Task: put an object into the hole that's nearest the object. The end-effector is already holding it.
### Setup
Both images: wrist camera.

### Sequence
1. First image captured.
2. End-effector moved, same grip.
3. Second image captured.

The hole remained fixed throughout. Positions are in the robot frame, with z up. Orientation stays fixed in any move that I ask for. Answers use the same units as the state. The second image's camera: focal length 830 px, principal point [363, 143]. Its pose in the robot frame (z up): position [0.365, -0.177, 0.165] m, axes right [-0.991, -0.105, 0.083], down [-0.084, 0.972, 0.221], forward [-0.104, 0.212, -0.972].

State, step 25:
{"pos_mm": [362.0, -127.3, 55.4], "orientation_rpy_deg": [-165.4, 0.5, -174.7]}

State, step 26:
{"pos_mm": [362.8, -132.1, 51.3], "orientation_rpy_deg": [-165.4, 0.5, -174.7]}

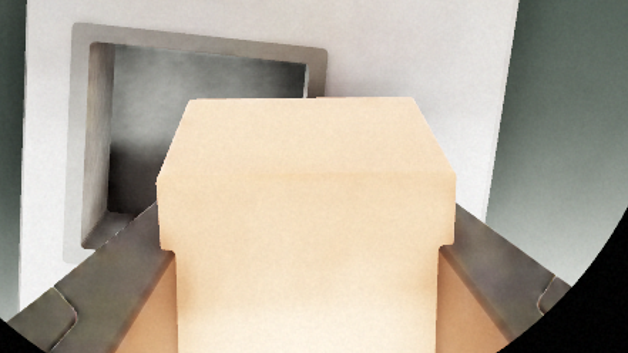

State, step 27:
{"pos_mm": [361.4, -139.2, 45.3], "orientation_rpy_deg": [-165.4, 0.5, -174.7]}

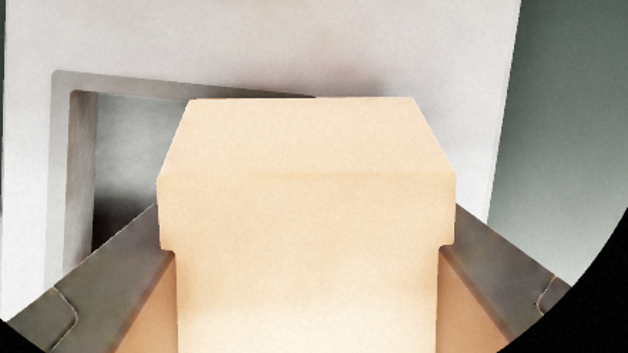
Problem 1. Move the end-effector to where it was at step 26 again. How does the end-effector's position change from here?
[1.4, 7.1, 6.0]
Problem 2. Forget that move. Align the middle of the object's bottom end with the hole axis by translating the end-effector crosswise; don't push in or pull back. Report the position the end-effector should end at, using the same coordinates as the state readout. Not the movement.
[381.5, -135.7, 45.3]
